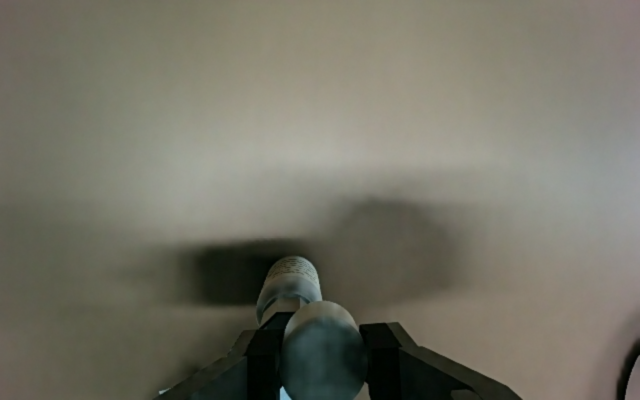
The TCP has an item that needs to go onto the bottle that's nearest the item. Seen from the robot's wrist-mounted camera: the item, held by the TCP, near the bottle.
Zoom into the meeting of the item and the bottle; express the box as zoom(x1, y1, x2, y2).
zoom(250, 210, 440, 400)
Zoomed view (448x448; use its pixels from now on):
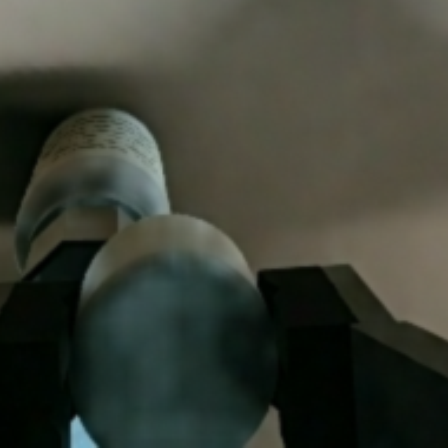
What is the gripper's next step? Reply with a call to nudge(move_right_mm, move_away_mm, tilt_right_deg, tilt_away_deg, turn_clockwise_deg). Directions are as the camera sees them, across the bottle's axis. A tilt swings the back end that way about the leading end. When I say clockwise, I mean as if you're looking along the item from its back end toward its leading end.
nudge(-13.4, 0.8, 2, 9, 0)
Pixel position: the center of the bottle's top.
(88, 303)
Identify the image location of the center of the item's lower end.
(168, 304)
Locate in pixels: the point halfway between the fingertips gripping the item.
(170, 314)
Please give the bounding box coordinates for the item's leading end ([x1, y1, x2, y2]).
[79, 212, 255, 400]
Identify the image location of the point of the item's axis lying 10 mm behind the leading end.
(173, 346)
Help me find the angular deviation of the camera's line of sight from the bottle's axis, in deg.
38
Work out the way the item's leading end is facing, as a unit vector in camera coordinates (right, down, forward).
[-0.06, 0.09, 0.99]
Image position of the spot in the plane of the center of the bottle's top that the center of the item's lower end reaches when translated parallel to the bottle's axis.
(166, 292)
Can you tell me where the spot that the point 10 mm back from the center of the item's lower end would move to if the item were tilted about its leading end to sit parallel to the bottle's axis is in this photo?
(175, 356)
